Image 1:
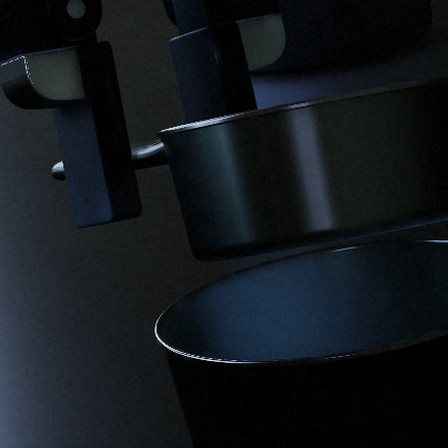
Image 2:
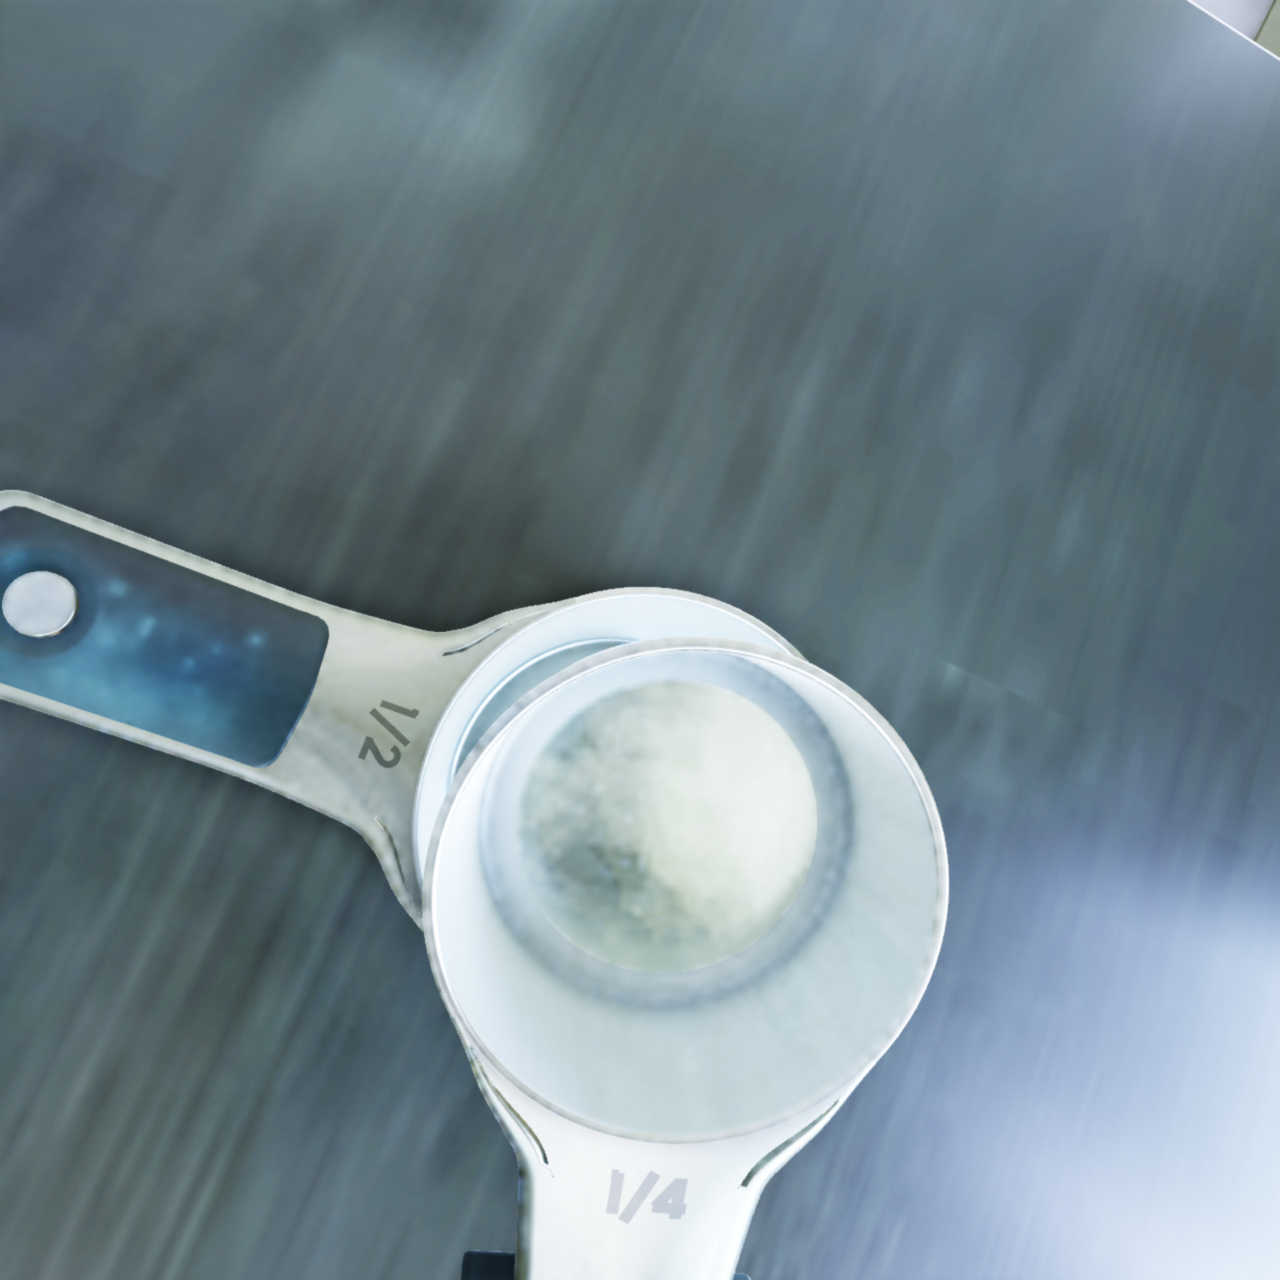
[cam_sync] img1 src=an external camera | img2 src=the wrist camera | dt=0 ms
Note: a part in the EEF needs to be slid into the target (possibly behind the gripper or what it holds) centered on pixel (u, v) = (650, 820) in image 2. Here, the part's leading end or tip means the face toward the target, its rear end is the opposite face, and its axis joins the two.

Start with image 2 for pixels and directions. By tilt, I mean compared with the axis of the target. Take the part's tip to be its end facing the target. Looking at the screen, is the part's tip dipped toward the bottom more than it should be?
No
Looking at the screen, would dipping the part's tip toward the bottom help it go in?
Yes
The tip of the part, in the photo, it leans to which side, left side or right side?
right
